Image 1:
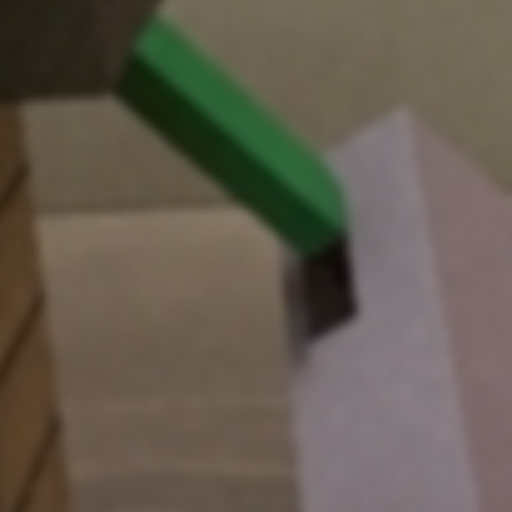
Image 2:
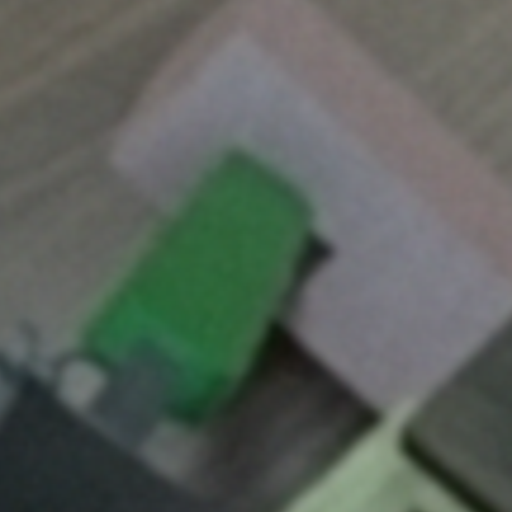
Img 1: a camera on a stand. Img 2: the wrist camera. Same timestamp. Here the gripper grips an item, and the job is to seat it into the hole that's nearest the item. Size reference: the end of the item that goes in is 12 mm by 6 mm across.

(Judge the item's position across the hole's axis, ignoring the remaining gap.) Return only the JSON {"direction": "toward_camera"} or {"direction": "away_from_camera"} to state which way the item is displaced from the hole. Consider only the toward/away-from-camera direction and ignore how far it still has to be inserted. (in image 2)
{"direction": "toward_camera"}
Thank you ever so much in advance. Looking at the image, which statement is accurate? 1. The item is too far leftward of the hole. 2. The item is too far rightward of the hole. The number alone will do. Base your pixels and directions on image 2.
1
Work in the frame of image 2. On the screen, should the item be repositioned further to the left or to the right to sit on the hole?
It should be repositioned further to the right.
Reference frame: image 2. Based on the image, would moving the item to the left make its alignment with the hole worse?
Yes
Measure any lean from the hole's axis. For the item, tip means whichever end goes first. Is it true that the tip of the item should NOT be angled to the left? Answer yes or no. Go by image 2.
no
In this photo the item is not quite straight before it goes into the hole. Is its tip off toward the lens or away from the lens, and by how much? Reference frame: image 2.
Away from the lens, 3°
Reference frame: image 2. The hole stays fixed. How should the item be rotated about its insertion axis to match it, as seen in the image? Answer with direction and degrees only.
clockwise 7 degrees
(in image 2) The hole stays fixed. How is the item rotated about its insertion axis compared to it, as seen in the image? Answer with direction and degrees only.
counterclockwise 7 degrees
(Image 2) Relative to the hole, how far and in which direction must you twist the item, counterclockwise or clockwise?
Twist it 7° clockwise.
